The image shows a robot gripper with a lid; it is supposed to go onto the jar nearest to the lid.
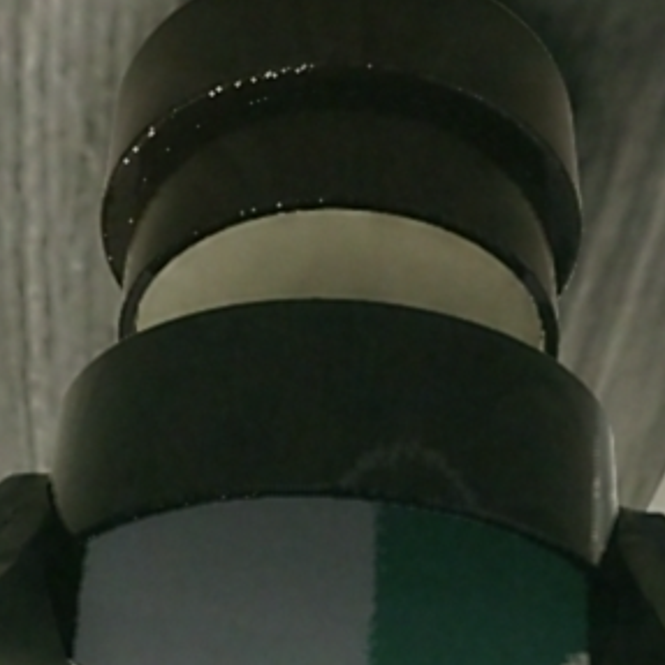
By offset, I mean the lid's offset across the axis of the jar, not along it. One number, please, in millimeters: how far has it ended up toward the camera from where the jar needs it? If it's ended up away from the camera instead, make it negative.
+7.0 mm
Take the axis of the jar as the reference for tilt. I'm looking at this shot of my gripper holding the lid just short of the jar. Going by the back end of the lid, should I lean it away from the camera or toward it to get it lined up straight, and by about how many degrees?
Toward the camera, 7°
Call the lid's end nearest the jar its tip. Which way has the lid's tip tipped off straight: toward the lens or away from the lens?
Toward the lens, by 7°.
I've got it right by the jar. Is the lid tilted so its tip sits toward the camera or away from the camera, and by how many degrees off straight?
Tip toward the camera, 7°
